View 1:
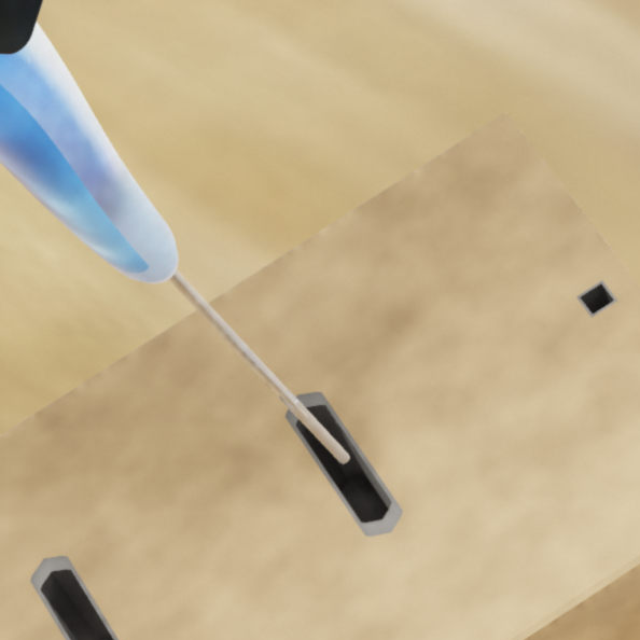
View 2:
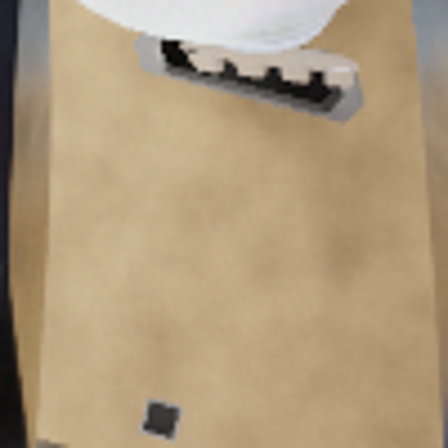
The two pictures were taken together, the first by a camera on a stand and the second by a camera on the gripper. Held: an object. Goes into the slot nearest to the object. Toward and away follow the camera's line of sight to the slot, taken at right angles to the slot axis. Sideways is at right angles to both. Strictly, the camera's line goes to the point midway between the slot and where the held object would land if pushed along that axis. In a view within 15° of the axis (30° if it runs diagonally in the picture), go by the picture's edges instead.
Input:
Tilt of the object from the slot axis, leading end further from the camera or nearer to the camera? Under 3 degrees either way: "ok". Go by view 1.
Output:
Further
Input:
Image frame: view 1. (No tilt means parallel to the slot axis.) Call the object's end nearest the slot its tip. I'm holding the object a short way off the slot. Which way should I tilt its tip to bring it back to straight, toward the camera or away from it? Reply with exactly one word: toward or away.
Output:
toward
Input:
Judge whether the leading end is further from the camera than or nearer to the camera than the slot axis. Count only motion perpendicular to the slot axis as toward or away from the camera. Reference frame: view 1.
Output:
Further
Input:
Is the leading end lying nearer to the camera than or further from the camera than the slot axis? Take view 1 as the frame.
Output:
Further
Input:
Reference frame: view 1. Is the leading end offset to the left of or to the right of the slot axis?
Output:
Left
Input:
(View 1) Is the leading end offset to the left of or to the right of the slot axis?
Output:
Left
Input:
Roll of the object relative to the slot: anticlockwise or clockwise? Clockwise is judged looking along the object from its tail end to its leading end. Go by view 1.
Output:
Anticlockwise
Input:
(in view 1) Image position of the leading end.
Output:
(309, 421)
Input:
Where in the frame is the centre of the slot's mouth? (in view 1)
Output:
(343, 463)
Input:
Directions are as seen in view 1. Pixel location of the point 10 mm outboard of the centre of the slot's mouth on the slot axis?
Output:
(321, 425)
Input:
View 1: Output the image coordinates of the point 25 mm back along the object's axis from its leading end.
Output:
(240, 348)
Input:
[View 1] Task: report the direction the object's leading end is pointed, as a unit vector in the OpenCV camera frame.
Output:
[0.30, 0.40, 0.87]
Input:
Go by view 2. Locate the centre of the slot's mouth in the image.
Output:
(249, 71)
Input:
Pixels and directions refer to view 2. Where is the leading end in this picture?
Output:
(274, 72)
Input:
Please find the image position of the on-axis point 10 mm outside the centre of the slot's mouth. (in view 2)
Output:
(250, 75)
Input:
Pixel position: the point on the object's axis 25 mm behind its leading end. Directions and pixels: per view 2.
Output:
(267, 48)
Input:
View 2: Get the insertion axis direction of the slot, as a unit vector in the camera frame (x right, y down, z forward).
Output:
[0.07, 0.04, 1.00]
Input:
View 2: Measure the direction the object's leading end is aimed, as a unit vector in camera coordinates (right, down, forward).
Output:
[0.12, 0.18, 0.98]
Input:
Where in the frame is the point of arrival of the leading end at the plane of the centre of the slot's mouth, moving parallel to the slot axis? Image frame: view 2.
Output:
(272, 69)
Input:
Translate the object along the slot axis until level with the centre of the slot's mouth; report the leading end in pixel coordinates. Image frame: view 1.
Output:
(328, 454)
